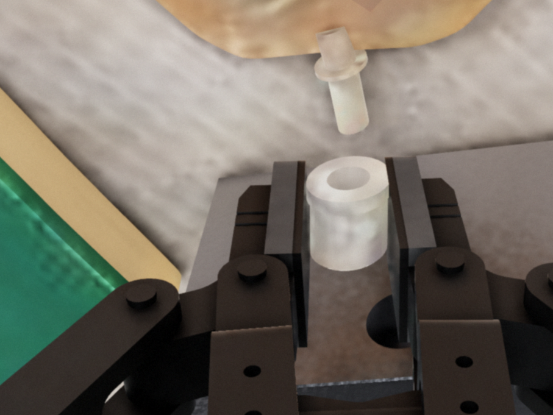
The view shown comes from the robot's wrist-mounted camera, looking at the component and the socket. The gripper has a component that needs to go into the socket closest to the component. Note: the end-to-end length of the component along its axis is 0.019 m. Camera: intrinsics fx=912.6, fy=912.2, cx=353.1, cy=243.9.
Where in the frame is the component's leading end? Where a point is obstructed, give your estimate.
(347, 252)

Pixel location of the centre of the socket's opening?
(404, 318)

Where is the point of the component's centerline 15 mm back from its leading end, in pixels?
(347, 192)

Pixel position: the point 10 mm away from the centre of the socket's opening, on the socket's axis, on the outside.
(397, 287)

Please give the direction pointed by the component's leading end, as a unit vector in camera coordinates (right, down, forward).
[-0.01, 0.83, 0.55]

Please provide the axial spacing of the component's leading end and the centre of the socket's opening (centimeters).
2.48 cm

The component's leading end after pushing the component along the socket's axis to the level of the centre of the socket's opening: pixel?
(366, 333)

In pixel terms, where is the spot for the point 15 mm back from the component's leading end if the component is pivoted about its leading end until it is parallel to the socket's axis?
(333, 197)

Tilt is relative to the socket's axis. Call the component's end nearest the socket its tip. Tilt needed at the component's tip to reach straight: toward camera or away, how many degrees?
Away, 5°

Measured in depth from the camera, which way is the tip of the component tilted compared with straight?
Toward the camera

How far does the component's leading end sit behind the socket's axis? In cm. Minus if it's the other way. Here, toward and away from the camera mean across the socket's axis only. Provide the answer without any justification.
-0.20

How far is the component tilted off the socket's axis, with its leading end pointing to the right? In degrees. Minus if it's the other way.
-11

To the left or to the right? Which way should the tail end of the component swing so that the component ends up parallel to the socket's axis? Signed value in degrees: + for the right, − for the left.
-11
